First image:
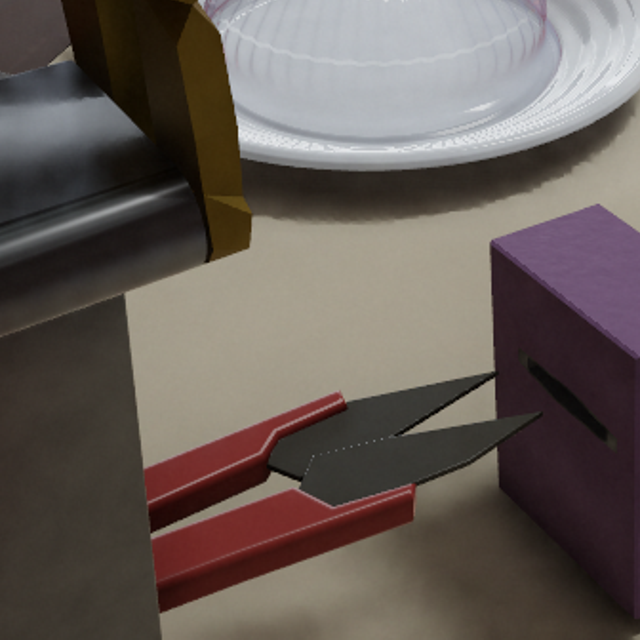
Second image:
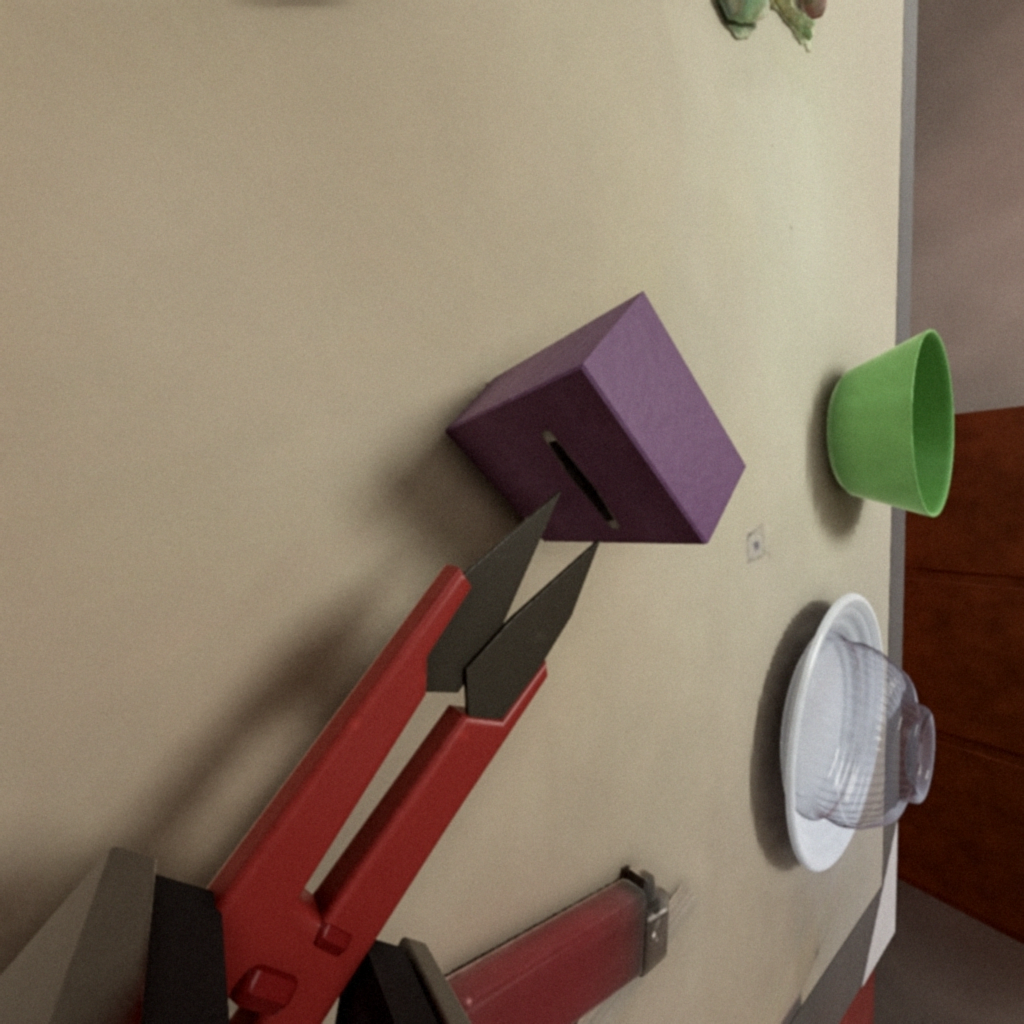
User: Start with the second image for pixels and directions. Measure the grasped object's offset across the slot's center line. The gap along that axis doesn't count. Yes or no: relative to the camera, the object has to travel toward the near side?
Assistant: No
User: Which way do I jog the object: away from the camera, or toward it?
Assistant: away
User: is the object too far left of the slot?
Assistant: no
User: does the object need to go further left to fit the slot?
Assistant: yes
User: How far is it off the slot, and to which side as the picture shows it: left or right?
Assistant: 3 mm to the right
